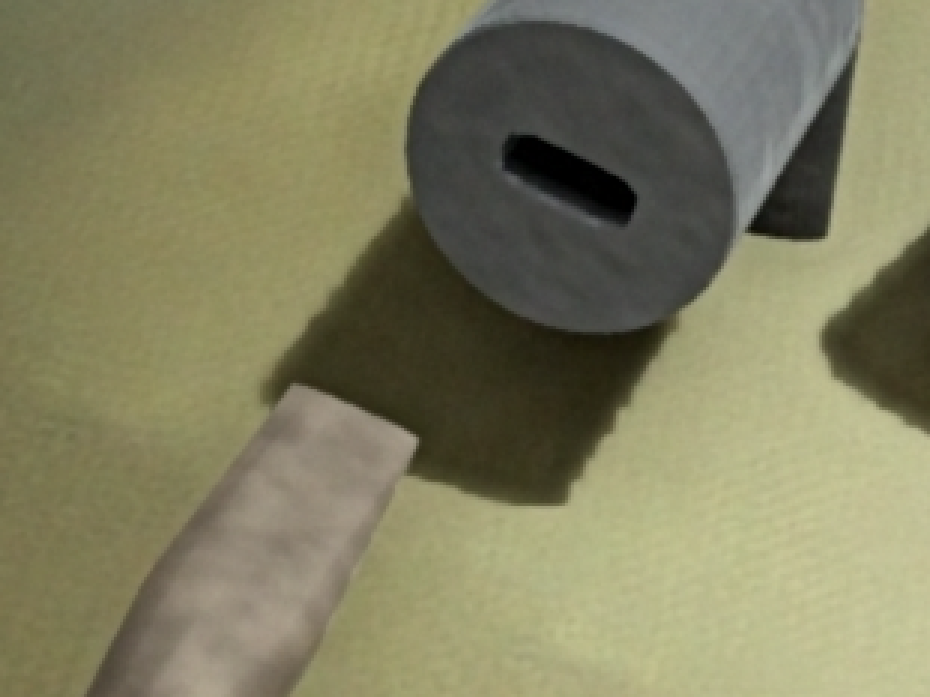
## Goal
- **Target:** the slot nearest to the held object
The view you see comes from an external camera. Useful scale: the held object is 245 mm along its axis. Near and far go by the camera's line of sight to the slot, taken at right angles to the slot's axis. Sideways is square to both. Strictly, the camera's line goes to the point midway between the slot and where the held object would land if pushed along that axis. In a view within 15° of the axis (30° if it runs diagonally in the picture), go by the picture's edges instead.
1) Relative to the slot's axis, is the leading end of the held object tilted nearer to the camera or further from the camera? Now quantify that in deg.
3° further
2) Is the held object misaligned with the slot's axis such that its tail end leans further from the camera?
No
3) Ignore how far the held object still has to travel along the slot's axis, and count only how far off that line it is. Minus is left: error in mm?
-1.5 mm
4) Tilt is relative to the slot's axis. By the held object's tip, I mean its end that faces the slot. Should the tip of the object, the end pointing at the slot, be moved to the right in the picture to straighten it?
Yes
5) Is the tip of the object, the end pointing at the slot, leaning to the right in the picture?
No
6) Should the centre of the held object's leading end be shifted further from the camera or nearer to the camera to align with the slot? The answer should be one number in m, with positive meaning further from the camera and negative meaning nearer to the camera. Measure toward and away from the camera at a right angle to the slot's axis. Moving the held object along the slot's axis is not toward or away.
0.0022
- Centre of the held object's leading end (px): (352, 418)
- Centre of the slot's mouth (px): (567, 181)
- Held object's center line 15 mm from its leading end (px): (247, 590)
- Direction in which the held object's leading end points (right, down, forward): [0.17, -0.53, 0.83]
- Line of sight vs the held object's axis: 37°
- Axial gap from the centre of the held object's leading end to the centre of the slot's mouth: 0.0320 m
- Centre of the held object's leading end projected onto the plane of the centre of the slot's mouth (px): (565, 140)
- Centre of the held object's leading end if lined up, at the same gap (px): (357, 463)
